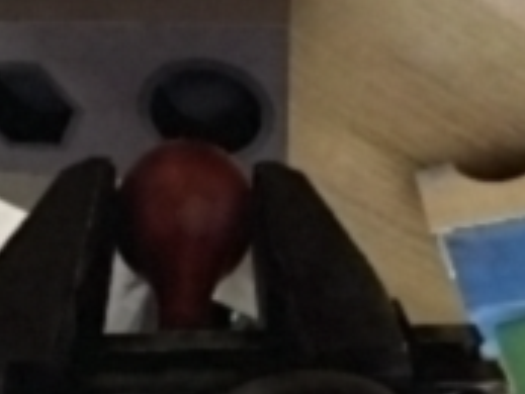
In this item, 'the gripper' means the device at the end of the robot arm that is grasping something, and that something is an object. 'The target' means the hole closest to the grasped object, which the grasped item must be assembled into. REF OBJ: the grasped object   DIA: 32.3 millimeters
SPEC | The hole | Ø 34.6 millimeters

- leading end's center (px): (185, 185)
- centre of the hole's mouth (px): (205, 115)
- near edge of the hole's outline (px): (216, 70)
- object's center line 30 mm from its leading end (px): (183, 292)
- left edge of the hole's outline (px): (149, 102)
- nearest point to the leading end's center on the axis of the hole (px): (185, 194)
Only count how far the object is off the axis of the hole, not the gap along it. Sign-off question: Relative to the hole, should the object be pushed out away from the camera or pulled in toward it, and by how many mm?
Out away from the camera, 3.0 mm
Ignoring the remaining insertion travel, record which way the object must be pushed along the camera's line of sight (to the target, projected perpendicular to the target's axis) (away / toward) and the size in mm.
Away, 3.0 mm
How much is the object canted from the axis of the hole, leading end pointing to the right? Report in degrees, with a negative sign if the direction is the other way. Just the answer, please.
-9
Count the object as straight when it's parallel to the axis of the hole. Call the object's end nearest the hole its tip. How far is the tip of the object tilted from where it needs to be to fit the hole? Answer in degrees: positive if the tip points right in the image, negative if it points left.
-9°
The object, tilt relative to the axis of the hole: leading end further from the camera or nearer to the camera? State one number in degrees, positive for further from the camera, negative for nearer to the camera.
11
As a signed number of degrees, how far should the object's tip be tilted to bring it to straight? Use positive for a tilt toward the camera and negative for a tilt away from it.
+11°
